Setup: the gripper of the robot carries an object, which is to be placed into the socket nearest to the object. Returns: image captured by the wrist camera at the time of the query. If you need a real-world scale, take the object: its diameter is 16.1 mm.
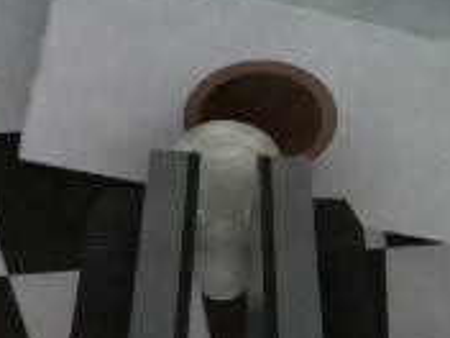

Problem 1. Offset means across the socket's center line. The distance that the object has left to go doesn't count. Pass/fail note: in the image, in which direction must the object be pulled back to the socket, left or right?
Right
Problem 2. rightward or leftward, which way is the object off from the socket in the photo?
leftward
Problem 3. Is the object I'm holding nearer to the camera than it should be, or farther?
It's farther than it should be.
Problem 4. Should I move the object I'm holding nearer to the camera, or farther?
I should move it nearer.
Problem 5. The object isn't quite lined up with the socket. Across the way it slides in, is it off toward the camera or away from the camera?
away
